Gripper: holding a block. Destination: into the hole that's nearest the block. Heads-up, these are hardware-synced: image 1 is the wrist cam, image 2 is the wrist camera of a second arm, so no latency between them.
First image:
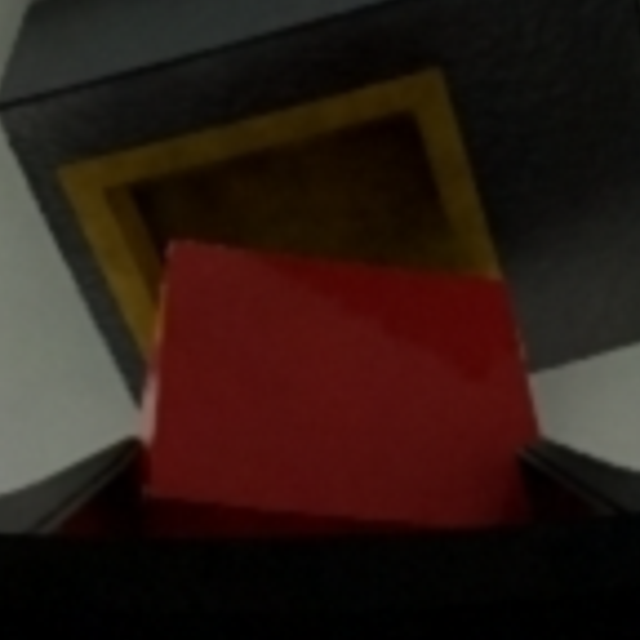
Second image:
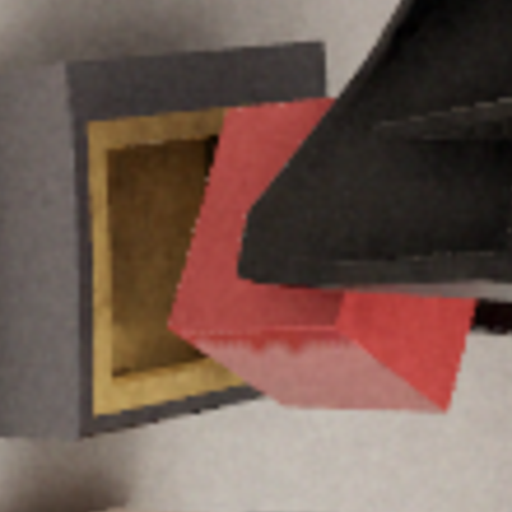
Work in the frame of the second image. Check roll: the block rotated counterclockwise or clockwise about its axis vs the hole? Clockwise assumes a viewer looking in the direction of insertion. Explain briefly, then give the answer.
Across its leading end, its midline runs from (226, 368) to (285, 153)
Matched to the hole, that would run from (256, 374) to (255, 144)
So it's rolled about 27° clockwise
=> clockwise

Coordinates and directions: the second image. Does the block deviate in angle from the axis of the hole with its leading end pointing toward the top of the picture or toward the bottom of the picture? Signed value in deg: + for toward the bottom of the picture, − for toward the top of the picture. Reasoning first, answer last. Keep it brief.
Leading end at (257, 260)
10 mm back along its center line: (298, 258)
If it were straight, that would be at (298, 256)
The difference has a component of 2.1 px toward the bottom of the picture
At about 5.91 px/mm, that's 2.1 / 5.91 = 0.4 mm
Its tail end leans asin(0.4 / 10) = 2° that way, so its leading end points toward the top of the picture
=> -2

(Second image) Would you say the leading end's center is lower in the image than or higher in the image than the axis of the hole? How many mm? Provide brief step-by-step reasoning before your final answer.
Leading end at (257, 260), hole at (180, 255)
Gap along the axis ≈ 20.0 mm
Pushed straight in, it lands at (180, 266)
Its miss has a component of 10.9 px toward the bottom of the picture
Scale that way ≈ 5.57 px/mm
Offset = 10.9 / 5.57 = 2.0 mm
=> lower, 2.0 mm
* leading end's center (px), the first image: (309, 381)
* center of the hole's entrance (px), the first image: (302, 273)
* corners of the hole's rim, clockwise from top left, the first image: (101, 188), (412, 107), (487, 345), (205, 413)
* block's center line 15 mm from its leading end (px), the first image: (313, 468)
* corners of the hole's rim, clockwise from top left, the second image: (105, 147), (241, 131), (249, 357), (111, 386)
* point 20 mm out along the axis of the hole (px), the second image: (257, 248)
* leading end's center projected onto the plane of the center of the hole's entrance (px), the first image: (305, 284)
